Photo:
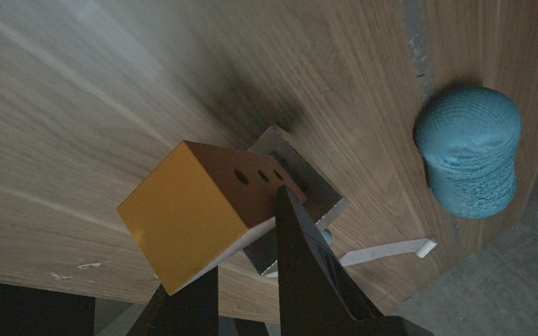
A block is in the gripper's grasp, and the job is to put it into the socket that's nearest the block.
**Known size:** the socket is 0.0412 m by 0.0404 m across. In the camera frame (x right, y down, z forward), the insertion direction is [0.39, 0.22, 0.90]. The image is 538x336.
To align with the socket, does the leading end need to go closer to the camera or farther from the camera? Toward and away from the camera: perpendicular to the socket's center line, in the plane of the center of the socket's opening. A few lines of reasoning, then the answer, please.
Leading end at x=269, y=194, socket at x=271, y=186
Gap along the axis ≈ 6.6 mm
Pushed straight in, it lands at x=272, y=195
Its miss has a component of 4.7 px closer to the camera
Scale that way ≈ 1.24 px/mm
Offset = 4.7 / 1.24 = 3.8 mm
Answer: farther
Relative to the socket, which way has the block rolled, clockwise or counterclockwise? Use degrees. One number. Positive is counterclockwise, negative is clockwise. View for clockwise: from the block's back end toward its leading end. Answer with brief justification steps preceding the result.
Across its leading end, its midline runs from x=252, y=173 to x=286, y=216
Matched to the socket, that would run from x=251, y=175 to x=288, y=215
So it's rolled about 5° clockwise
Answer: -5
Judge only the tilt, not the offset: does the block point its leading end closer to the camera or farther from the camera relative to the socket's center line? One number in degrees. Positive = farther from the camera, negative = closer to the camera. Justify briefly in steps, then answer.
Leading end at x=269, y=194
50 mm back along its center line: x=239, y=202
If it were straight, that would be at x=233, y=182
The difference has a component of 11.3 px closer to the camera
At about 1.59 px/mm, that's 11.3 / 1.59 = 7.1 mm
Its back end leans asin(7.1 / 50) = 8° that way, so its leading end points farther from the camera
Answer: 8
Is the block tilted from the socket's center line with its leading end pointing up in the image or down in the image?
up
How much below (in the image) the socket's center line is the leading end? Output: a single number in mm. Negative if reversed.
6.2
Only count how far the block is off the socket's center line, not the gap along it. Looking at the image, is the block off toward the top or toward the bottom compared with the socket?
It's off toward the bottom of the image.
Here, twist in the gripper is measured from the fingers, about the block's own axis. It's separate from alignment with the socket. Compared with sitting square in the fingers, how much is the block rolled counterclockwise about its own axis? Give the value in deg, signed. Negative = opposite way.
15
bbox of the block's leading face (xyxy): [233, 155, 308, 233]
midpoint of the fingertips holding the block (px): x=245, y=206
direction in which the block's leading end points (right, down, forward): [0.32, 0.01, 0.95]
